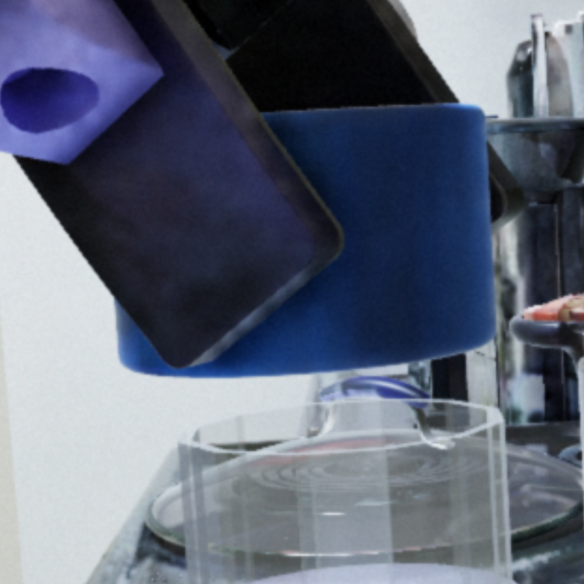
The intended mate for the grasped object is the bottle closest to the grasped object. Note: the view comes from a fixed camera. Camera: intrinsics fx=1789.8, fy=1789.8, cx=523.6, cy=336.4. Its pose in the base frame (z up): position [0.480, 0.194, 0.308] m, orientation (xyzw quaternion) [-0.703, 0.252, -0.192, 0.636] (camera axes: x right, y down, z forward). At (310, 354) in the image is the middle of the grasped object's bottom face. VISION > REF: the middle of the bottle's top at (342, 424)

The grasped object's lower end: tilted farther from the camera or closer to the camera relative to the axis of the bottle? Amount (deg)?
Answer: 0.6° closer

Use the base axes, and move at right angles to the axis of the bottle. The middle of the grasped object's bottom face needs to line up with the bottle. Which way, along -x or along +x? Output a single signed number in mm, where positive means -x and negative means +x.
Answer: -1

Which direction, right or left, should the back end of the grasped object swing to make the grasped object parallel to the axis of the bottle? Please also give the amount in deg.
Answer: 0.1° right

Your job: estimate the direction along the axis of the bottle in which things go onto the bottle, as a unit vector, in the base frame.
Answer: [0.00, 0.00, -1.00]

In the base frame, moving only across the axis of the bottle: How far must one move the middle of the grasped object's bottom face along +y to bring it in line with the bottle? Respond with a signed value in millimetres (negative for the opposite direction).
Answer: -4

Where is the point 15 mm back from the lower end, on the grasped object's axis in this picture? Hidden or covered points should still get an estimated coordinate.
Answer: (301, 220)

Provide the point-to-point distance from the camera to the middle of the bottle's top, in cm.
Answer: 19.9 cm

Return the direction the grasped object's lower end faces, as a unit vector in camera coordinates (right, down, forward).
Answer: [0.05, 0.99, 0.11]

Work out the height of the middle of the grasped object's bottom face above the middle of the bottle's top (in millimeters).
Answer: 8

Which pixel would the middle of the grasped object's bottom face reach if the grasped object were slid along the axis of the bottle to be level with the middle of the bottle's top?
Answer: (314, 422)

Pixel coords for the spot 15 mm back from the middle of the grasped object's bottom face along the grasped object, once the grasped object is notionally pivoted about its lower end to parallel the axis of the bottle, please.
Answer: (301, 220)
